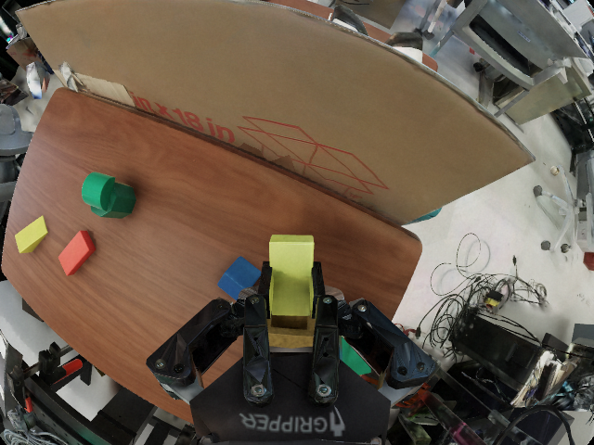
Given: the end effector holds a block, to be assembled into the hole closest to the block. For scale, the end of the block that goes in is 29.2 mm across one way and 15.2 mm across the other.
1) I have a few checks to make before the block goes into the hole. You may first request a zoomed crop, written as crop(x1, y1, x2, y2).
crop(210, 200, 360, 350)
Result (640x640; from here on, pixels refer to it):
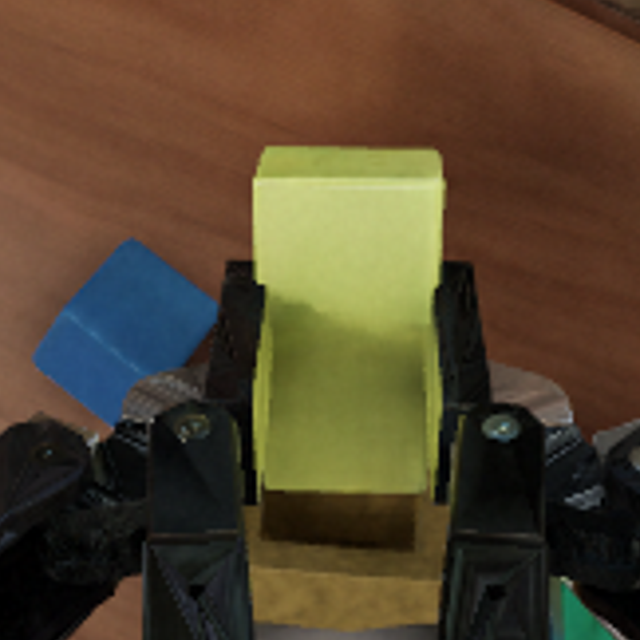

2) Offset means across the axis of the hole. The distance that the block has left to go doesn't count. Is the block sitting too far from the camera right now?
No

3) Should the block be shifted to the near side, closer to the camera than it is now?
No

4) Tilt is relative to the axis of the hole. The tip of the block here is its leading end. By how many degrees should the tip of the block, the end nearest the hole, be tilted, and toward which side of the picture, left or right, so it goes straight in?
5.8° to the left

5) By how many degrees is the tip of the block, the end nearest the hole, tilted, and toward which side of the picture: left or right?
5.8° to the right
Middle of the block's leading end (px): (346, 469)
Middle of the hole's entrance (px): (343, 516)
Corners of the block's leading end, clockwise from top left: (269, 444), (424, 446), (428, 495), (263, 492)
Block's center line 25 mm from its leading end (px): (348, 353)
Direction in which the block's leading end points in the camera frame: [-0.02, 0.96, 0.29]
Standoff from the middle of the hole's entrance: 18.2 mm
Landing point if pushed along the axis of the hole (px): (336, 542)
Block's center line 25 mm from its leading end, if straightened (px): (363, 355)
